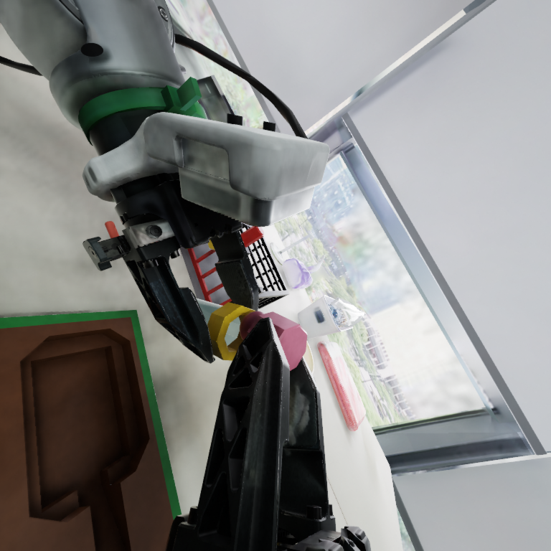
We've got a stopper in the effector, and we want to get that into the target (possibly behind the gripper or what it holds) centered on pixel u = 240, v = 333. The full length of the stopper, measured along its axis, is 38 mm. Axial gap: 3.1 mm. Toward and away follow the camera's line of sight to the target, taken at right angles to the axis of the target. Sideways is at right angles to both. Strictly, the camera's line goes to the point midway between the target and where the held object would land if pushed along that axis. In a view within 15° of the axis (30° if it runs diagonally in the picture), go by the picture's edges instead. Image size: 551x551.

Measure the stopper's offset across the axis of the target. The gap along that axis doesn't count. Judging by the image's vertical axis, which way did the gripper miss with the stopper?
Up
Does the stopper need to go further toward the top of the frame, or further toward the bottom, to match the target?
Further toward the bottom
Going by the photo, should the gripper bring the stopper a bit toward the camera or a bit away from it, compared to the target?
A bit toward the camera, 3.3 mm.
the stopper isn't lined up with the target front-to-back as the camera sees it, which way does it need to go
forward, toward the camera
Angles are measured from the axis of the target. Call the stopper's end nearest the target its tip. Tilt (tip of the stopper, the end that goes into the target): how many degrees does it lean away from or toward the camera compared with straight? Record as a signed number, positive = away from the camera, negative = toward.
5°
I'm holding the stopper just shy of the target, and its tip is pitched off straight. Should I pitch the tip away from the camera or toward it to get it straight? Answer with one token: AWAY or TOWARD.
TOWARD
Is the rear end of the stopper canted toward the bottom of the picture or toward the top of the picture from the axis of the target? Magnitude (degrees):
down, 9°
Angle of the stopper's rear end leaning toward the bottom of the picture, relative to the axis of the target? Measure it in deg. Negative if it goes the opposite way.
9
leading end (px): (251, 324)
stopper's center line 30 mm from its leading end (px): (281, 344)
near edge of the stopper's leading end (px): (240, 320)
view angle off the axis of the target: 46°
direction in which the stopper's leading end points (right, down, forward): [-0.66, -0.19, 0.72]
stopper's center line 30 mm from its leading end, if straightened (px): (287, 336)
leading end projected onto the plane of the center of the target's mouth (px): (247, 323)
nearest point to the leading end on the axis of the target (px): (243, 335)
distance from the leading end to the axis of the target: 8.3 mm
